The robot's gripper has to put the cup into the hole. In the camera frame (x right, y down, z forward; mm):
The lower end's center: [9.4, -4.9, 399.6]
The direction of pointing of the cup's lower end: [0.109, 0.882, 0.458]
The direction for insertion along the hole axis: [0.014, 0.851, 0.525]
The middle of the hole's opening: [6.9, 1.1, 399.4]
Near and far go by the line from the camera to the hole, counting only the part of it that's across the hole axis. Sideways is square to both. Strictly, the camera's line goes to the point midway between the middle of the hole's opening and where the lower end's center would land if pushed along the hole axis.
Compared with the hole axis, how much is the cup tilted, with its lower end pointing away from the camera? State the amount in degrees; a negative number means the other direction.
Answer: -4
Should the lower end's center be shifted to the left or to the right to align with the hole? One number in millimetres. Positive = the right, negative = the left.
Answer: -3
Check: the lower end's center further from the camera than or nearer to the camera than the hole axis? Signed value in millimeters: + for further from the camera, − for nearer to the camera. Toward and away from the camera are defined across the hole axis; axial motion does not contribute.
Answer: 3
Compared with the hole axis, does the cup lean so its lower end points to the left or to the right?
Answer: Right
